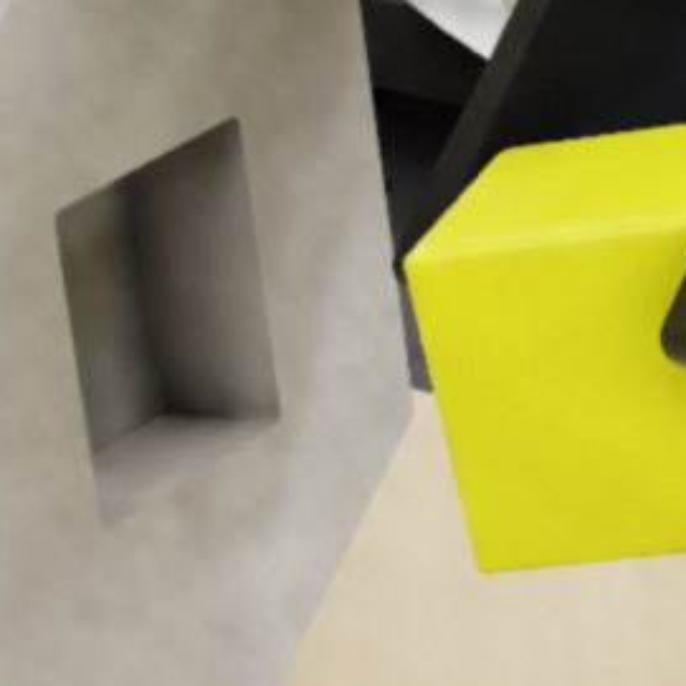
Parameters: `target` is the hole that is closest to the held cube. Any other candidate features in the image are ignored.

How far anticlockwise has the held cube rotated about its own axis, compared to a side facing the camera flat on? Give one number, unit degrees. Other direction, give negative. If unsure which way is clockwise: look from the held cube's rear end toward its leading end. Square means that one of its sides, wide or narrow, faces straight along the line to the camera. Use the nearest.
18
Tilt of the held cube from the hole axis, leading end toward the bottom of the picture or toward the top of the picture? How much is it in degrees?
10 degrees down
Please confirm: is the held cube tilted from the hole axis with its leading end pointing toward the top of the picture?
no
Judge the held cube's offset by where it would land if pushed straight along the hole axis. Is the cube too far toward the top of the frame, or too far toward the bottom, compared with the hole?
Too far toward the bottom
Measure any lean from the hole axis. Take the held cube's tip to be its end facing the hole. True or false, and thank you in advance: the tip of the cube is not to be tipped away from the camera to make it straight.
False
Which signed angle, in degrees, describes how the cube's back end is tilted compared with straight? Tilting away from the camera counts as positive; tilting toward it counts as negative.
+10°
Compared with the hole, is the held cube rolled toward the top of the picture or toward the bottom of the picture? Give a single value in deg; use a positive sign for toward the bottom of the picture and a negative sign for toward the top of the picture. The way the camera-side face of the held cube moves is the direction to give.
2
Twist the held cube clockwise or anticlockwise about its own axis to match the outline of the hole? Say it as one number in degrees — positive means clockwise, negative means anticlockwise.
2
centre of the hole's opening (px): (171, 320)
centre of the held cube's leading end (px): (487, 359)
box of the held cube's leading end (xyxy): [398, 147, 569, 579]
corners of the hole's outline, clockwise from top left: (53, 213), (238, 113), (281, 420), (102, 534)
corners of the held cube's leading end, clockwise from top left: (498, 147), (569, 452), (475, 579), (398, 258)
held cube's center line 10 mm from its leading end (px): (595, 345)
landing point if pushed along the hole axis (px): (176, 342)
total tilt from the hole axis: 14 degrees
